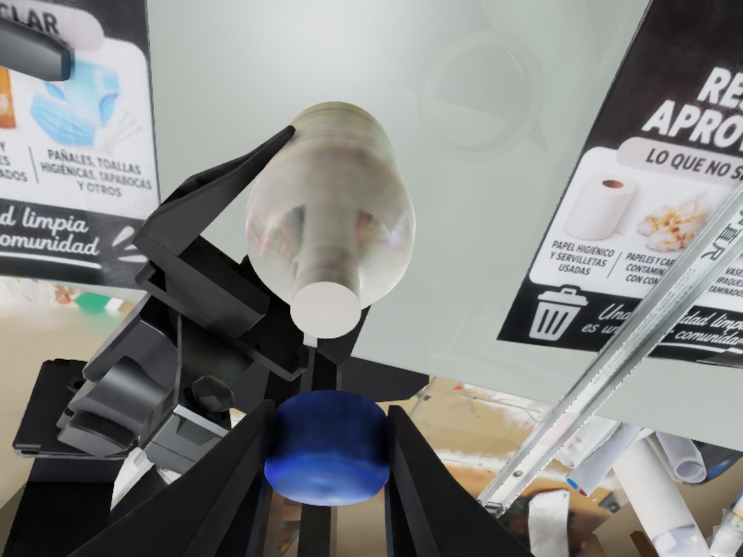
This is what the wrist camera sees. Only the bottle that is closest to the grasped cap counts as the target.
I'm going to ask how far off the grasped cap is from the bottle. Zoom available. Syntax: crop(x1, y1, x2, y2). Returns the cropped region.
crop(140, 180, 470, 510)
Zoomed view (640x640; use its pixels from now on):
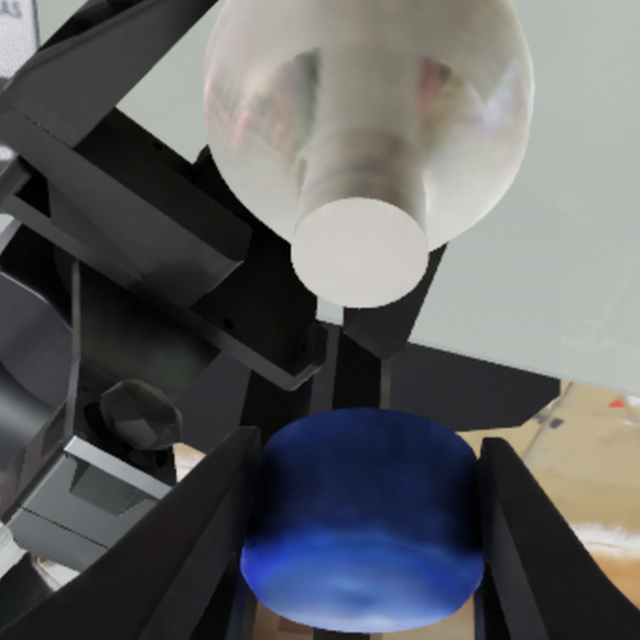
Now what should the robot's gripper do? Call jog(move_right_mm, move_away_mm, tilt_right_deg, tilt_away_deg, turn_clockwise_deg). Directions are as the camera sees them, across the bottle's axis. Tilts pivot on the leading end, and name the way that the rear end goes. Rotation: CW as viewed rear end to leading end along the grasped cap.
jog(-3.3, -1.0, 1, -9, 0)
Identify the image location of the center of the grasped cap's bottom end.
(370, 470)
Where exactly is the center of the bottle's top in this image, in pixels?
(360, 255)
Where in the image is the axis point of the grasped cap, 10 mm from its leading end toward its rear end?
(364, 546)
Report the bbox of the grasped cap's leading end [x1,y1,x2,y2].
[260, 407, 478, 522]
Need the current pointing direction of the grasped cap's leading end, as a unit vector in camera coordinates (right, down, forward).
[-0.01, -0.65, 0.76]
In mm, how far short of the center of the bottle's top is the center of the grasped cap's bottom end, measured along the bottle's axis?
44.9 mm
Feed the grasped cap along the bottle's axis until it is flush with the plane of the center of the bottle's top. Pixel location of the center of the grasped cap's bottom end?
(378, 261)
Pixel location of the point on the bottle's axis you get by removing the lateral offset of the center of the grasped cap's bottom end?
(344, 464)
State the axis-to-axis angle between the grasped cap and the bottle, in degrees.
9
